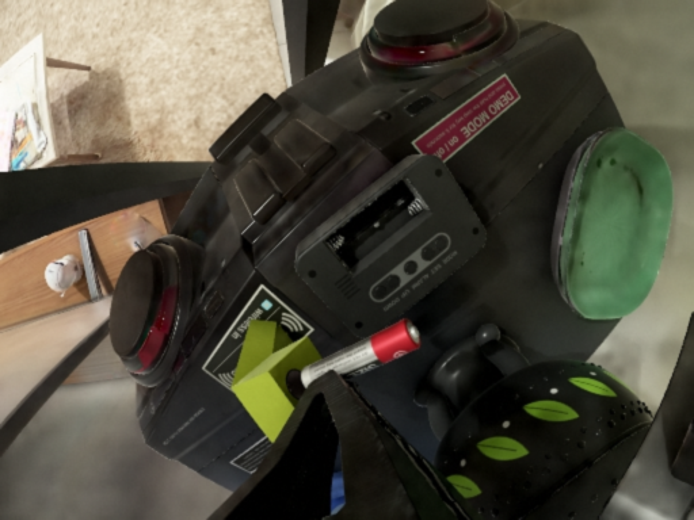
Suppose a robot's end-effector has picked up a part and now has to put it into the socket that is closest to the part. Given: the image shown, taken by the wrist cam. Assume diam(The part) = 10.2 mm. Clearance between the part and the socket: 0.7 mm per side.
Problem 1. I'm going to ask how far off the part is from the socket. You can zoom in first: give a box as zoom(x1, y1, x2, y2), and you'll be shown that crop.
zoom(220, 270, 390, 440)
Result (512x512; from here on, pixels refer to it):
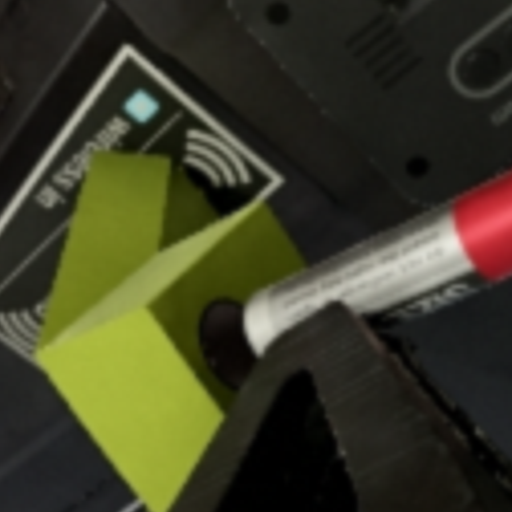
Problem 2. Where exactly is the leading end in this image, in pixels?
(270, 331)
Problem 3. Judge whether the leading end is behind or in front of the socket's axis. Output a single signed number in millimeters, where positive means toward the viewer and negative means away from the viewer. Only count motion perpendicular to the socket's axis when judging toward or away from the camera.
+3.0
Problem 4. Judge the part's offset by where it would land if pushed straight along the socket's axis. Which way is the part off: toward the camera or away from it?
Toward the camera, 3.0 mm.
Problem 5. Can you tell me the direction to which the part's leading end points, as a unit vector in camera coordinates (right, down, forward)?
[-0.79, 0.50, 0.36]
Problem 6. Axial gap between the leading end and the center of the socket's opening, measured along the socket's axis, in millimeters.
8.7 mm
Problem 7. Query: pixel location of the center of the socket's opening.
(236, 345)
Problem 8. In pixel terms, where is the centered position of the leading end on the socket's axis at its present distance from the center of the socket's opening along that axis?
(284, 325)
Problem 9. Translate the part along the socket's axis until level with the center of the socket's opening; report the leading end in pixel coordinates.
(222, 351)
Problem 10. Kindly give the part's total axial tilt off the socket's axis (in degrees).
2°
